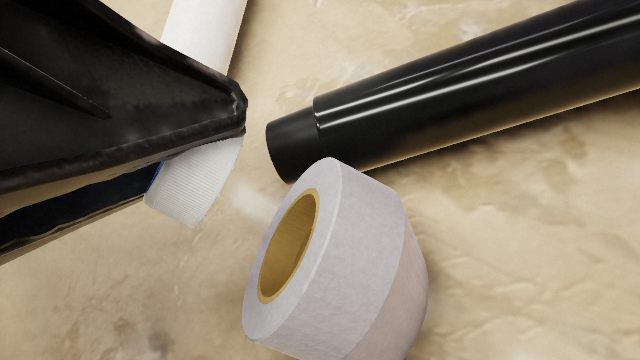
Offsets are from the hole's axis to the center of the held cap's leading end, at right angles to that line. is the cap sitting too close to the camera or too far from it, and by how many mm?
too far from the camera, 3.5 mm
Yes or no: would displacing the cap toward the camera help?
Yes
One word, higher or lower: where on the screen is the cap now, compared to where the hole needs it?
higher
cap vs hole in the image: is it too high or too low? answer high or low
high
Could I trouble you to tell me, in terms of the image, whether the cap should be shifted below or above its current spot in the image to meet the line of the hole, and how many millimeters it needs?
Below, 8.3 mm
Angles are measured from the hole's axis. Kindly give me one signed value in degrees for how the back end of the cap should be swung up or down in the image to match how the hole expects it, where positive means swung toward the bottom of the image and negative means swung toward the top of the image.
+2°
